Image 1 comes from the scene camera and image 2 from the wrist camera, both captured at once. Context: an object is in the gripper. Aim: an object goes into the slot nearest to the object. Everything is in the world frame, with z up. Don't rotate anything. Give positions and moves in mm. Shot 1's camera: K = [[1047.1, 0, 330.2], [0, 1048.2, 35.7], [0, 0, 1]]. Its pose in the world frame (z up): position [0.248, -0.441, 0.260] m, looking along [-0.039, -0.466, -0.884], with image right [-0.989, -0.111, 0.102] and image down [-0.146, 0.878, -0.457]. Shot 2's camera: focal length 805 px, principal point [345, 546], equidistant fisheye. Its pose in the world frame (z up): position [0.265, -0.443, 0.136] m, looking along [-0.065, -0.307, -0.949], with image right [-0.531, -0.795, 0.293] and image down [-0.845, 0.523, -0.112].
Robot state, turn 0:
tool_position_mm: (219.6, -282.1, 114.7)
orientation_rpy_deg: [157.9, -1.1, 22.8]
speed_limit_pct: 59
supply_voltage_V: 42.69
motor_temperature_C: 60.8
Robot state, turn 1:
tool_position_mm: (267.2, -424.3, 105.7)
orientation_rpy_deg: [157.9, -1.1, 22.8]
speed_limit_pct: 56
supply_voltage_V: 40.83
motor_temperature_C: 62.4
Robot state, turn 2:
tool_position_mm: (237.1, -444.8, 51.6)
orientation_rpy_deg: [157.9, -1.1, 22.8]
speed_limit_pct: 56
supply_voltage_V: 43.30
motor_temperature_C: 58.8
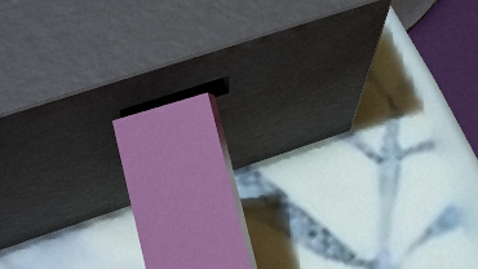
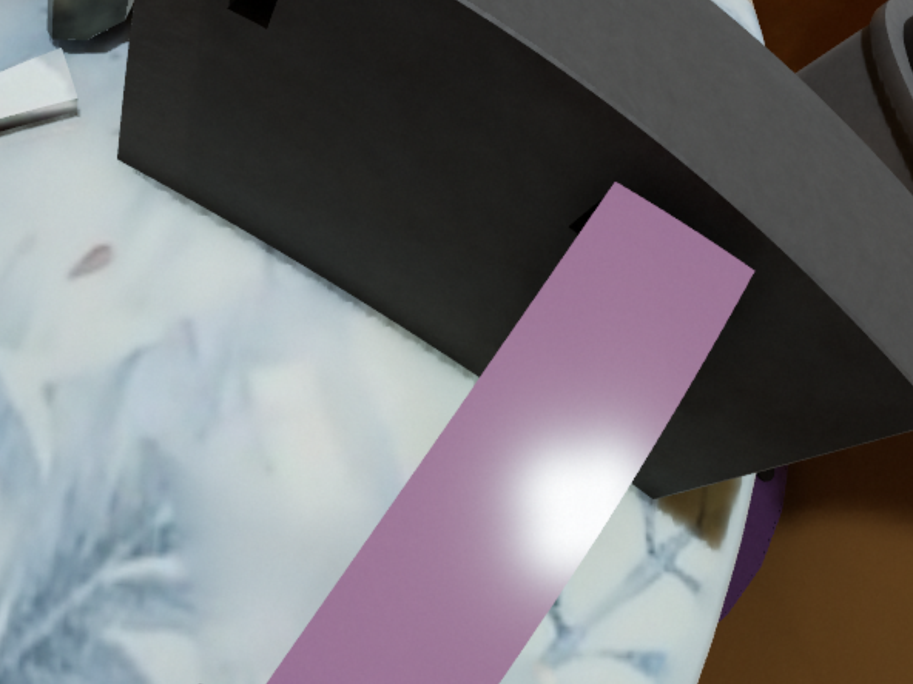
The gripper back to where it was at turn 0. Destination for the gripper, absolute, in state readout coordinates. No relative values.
(219.6, -282.1, 114.7)
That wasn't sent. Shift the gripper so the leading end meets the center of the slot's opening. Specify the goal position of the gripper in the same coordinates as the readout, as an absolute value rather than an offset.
(236.5, -452.6, 37.4)
